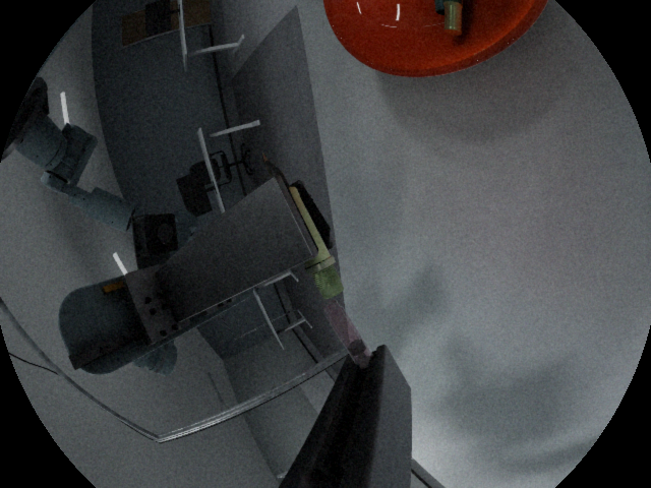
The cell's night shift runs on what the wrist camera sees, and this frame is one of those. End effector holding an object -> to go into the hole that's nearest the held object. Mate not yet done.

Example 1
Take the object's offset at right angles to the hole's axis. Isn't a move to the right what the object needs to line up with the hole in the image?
Yes

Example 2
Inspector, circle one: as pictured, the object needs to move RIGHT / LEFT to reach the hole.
Right

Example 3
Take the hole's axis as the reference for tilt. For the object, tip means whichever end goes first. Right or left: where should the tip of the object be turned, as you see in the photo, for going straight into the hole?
right
